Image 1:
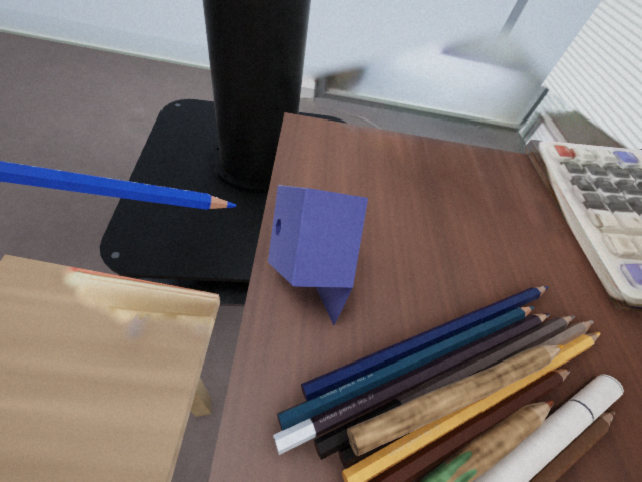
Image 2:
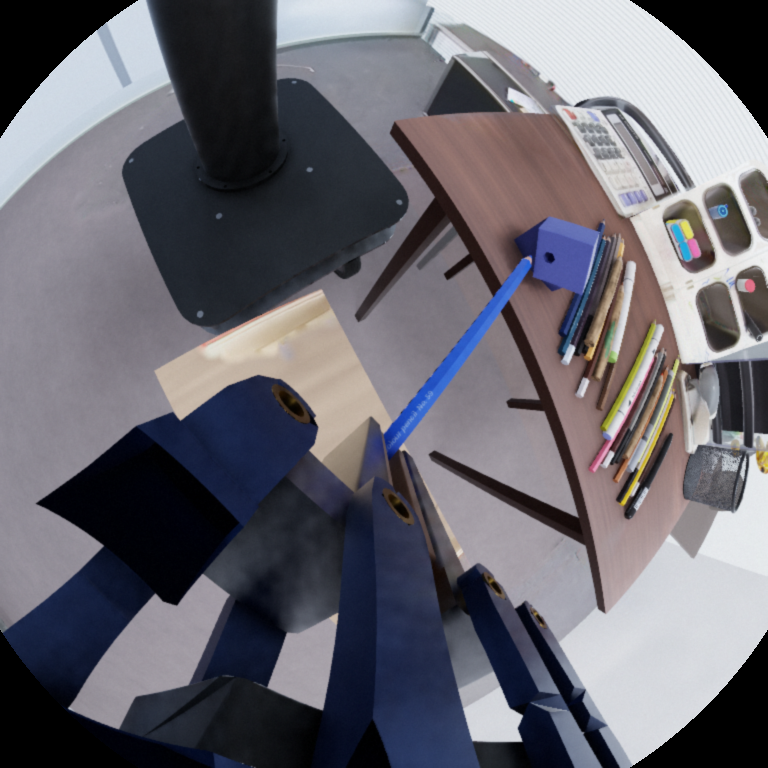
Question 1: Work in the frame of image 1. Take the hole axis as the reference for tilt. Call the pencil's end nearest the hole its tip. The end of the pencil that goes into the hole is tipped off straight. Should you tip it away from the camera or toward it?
toward
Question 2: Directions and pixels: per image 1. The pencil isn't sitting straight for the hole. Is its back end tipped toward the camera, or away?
Toward
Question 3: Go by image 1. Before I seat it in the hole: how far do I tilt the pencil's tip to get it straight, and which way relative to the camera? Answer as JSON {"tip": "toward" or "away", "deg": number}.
{"tip": "toward", "deg": 3}
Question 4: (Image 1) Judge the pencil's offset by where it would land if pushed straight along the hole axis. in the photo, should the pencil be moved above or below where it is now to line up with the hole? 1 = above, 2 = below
2
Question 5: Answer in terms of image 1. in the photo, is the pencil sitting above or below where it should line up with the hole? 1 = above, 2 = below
1
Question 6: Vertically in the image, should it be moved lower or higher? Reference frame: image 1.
Lower
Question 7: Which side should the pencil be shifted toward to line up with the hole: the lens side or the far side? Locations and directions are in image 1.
the lens side
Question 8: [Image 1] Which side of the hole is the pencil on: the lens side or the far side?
the far side
